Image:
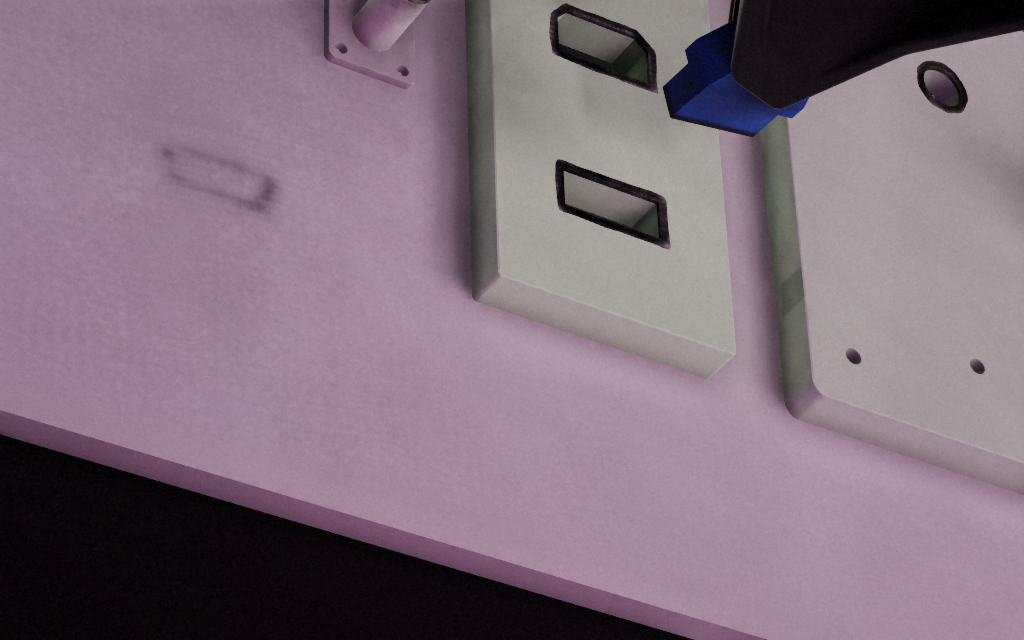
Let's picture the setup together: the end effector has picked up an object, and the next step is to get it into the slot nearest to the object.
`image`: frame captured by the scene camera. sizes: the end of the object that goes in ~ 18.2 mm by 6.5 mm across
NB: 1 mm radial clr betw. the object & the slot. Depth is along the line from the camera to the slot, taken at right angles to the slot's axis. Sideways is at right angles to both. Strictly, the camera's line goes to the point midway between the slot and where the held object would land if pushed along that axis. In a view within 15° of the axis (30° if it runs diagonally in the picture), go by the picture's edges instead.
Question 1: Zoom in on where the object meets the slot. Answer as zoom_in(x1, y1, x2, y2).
zoom_in(500, 60, 820, 380)
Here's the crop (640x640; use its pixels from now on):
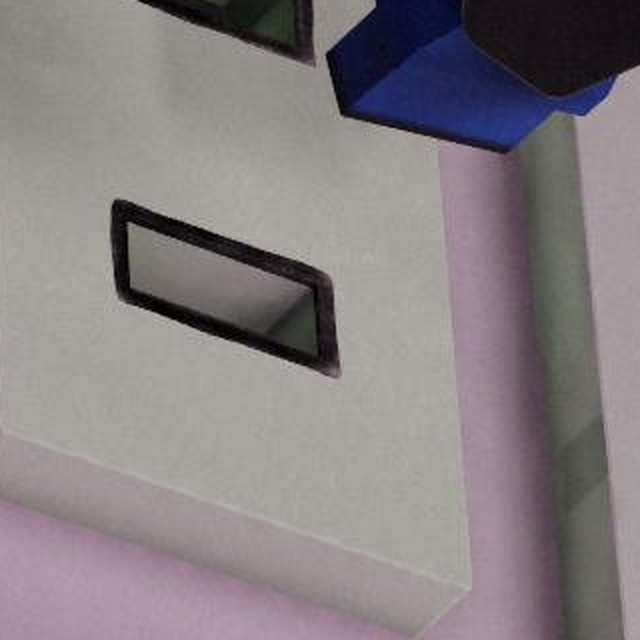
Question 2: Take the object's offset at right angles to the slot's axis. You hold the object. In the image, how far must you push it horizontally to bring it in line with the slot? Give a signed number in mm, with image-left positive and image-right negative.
+0.6 mm
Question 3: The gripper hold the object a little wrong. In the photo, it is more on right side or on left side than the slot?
Right side
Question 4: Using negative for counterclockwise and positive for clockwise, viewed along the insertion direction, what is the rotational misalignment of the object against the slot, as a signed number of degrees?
-11°
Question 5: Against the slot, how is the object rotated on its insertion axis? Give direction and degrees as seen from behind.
Anticlockwise 11°
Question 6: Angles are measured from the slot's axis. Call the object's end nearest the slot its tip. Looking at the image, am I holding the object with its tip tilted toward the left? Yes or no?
Yes
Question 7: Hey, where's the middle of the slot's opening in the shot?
(225, 287)
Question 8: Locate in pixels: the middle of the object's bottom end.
(416, 104)
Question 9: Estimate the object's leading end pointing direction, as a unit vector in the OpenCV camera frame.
[-0.56, 0.50, 0.66]
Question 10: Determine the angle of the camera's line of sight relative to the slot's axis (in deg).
50°
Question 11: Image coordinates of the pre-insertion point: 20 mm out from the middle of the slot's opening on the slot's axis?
(349, 161)
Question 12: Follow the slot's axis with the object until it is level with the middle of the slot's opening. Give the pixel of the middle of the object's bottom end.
(230, 292)
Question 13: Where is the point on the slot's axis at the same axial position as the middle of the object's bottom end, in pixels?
(410, 99)
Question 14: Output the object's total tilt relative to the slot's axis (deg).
3°
